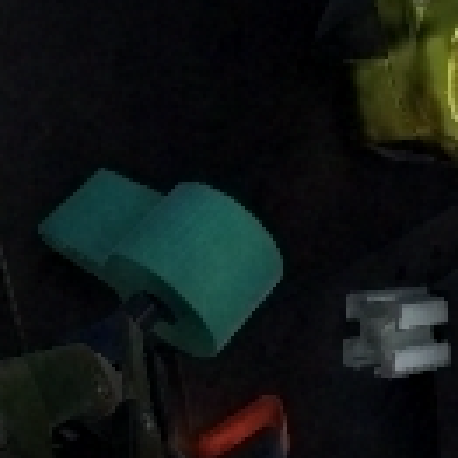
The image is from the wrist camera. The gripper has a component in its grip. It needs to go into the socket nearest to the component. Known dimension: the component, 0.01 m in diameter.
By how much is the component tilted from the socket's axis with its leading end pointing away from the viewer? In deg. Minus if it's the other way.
-1
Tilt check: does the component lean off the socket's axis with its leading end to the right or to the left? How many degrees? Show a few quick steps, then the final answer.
Leading end at x=148, y=304
10 mm back along its center line: x=122, y=331
If it were straight, that would be at x=122, y=331
The difference has a component of 0.2 px to the left
At about 3.95 px/mm, that's 0.2 / 3.95 = 0.1 mm
Its back end leans asin(0.1 / 10) = 1° that way, so its leading end points to the right
=> Right, 1 degree
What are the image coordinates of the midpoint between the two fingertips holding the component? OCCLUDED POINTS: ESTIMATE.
x=108, y=352
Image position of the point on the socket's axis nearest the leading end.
x=155, y=311
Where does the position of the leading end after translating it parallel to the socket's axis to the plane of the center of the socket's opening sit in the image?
x=151, y=301
